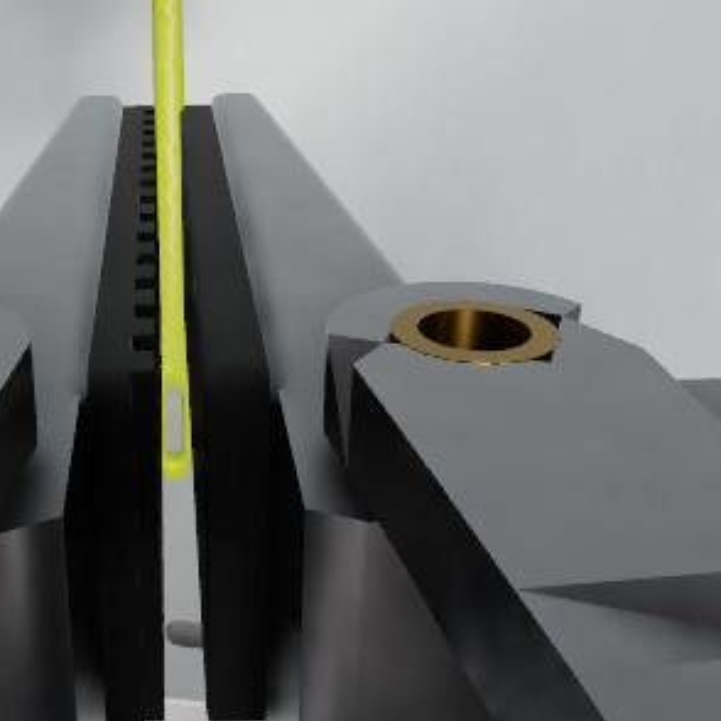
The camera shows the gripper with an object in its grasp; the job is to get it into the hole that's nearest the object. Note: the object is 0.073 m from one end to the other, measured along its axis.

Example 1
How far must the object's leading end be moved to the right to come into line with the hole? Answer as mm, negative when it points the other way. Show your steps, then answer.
Leading end at (174, 478), hole at (191, 634)
Gap along the axis ≈ 19.0 mm
Pushed straight in, it lands at (146, 611)
Its miss has a component of 49.1 px to the left
Scale that way ≈ 8.56 px/mm
Offset = 49.1 / 8.56 = 5.7 mm
Answer: +5.7
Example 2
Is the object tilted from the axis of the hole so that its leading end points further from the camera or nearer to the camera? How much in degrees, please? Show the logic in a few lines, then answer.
If it were straight, the object would be seen about 57° from end-on
It's seen about 56° from end-on
Its tail end leans 57 - 56 = 1° nearer to the camera, so its leading end points further from the camera
Answer: further, 1°
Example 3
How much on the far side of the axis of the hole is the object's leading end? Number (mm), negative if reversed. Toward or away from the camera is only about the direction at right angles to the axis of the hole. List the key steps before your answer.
Leading end at (174, 478), hole at (191, 634)
Gap along the axis ≈ 19.0 mm
Pushed straight in, it lands at (146, 611)
Its miss has a component of 12.1 px further from the camera
Scale that way ≈ 5.65 px/mm
Offset = 12.1 / 5.65 = 2.1 mm
Answer: +2.1
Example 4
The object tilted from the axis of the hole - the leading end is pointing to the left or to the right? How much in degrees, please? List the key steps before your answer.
Leading end at (174, 478)
30 mm back along its center line: (170, 221)
If it were straight, that would be at (229, 226)
The difference has a component of 58.4 px to the left
At about 10.23 px/mm, that's 58.4 / 10.23 = 5.7 mm
Its tail end leans asin(5.7 / 30) = 11° that way, so its leading end points to the right
Answer: right, 11°
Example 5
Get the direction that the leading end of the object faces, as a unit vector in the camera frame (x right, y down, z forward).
[0.00, 0.88, 0.47]
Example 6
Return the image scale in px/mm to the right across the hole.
8.6
